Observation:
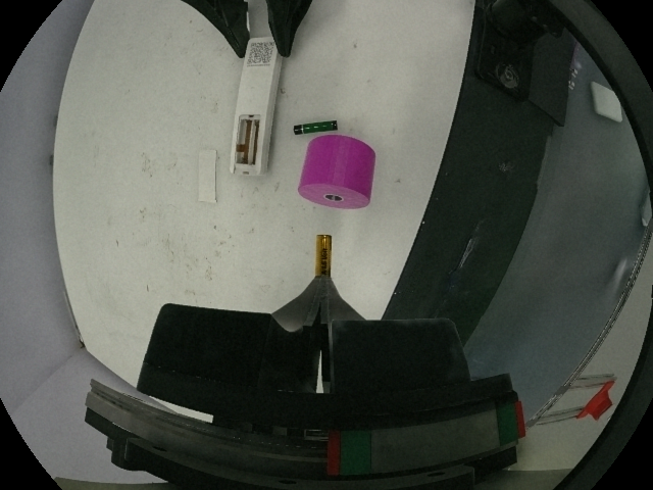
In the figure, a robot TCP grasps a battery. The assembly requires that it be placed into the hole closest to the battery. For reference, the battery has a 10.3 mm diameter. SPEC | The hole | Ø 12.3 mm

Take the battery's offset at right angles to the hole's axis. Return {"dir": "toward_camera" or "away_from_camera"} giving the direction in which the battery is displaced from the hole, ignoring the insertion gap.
{"dir": "toward_camera"}
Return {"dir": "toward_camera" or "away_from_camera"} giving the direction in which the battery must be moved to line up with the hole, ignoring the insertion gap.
{"dir": "away_from_camera"}
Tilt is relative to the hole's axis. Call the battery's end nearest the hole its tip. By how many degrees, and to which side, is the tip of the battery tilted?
8° to the left
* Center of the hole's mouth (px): (333, 197)
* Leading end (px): (324, 235)
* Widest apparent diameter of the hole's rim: 17 px
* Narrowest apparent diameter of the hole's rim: 5 px
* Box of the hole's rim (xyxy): [325, 194, 342, 200]
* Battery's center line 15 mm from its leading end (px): (323, 258)
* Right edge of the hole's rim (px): (342, 199)
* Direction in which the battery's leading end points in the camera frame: [0.03, -1.00, 0.05]
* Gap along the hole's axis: 28.9 mm
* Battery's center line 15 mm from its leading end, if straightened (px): (320, 257)
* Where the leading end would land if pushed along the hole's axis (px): (331, 193)
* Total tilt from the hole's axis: 9°
